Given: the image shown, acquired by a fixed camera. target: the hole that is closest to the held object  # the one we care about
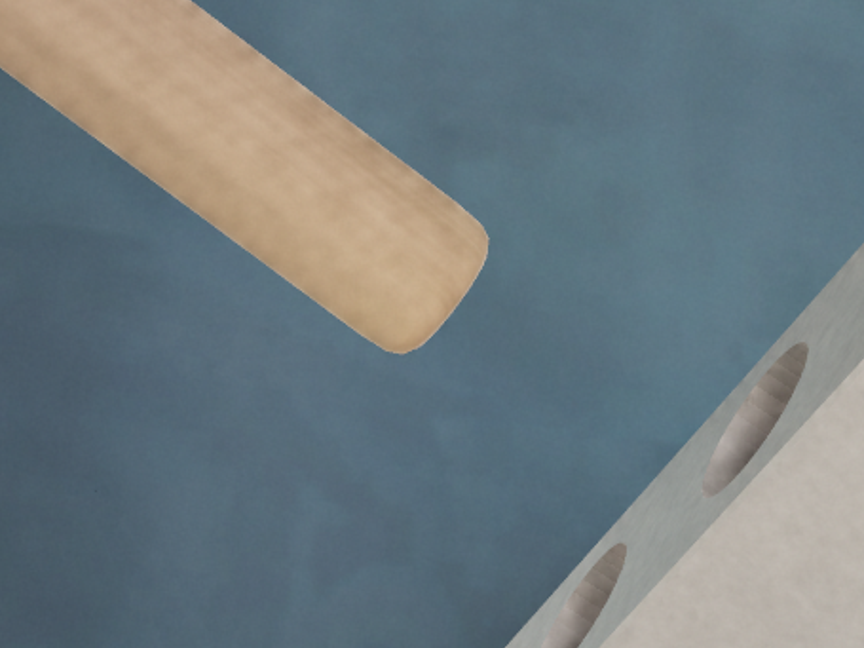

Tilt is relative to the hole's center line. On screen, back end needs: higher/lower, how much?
Lower, 4°

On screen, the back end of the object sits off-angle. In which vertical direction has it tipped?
Up

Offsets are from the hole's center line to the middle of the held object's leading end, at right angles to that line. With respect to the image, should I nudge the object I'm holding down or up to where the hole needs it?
up
